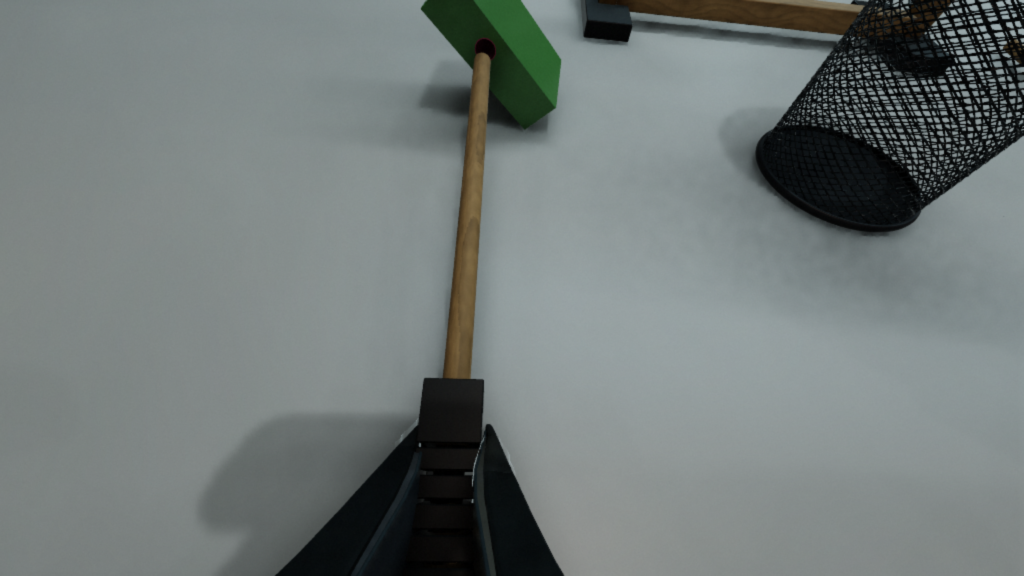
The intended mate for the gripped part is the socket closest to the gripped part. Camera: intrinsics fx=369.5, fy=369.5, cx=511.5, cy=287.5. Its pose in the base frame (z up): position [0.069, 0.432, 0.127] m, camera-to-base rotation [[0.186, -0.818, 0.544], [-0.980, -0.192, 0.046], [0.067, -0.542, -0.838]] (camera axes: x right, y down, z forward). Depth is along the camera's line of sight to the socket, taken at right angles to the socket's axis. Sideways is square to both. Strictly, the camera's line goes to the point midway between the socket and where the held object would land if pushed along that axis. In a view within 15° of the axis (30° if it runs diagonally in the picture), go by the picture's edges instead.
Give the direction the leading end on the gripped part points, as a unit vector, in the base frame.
[0.98, 0.18, 0.09]
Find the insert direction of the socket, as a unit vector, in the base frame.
[1.00, 0.06, 0.00]
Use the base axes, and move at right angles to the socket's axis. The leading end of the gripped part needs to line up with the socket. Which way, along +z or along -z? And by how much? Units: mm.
+z, 2.8 mm
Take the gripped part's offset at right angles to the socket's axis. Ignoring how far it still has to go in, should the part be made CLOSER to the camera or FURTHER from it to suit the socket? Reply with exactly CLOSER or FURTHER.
CLOSER
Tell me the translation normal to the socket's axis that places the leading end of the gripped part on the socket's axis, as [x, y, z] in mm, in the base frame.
[0.0, -0.8, 2.8]
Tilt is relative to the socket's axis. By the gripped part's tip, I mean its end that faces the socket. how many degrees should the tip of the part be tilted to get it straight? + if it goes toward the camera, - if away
-3°
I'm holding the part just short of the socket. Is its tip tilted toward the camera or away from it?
Toward the camera.
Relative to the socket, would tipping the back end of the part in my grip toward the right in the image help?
No
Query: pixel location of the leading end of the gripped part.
(482, 59)
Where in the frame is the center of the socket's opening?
(485, 50)
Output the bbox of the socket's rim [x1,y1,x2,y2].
[475, 38, 495, 60]
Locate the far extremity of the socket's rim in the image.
(482, 59)
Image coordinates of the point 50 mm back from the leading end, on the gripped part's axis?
(476, 131)
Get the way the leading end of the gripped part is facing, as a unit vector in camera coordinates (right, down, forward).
[0.01, -0.89, 0.46]
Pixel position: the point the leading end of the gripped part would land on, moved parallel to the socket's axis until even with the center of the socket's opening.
(483, 56)
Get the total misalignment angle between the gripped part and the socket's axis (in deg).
9 deg
